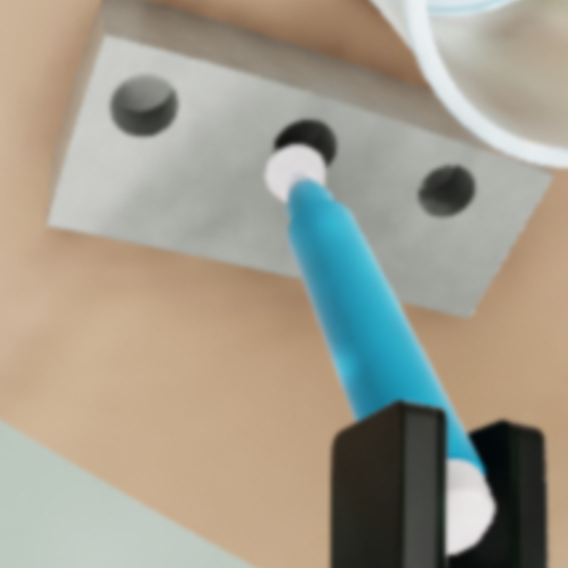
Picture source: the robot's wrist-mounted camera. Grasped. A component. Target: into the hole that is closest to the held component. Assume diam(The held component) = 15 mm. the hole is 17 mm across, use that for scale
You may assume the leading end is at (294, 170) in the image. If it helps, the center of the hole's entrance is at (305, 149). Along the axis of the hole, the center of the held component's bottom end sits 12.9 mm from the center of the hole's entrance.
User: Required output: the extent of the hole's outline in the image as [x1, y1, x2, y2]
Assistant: [273, 119, 337, 177]

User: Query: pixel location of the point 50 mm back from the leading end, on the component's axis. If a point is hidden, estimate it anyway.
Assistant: (335, 263)

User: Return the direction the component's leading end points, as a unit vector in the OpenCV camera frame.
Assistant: [-0.28, -0.63, 0.72]

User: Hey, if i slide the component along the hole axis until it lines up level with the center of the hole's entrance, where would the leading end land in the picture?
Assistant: (285, 147)

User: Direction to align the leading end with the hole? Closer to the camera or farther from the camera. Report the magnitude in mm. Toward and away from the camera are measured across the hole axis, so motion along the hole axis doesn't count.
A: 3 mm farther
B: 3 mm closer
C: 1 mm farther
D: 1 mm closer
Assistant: A

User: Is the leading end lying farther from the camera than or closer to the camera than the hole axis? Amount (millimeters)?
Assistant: closer, 3 mm

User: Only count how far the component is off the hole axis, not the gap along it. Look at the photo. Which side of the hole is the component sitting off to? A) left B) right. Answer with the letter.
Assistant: A

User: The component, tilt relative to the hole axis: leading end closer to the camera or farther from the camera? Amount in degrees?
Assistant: farther, 5 degrees

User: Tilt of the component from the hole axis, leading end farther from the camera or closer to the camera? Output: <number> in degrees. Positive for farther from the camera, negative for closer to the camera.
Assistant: +5

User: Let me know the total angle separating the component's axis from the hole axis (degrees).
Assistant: 5 degrees
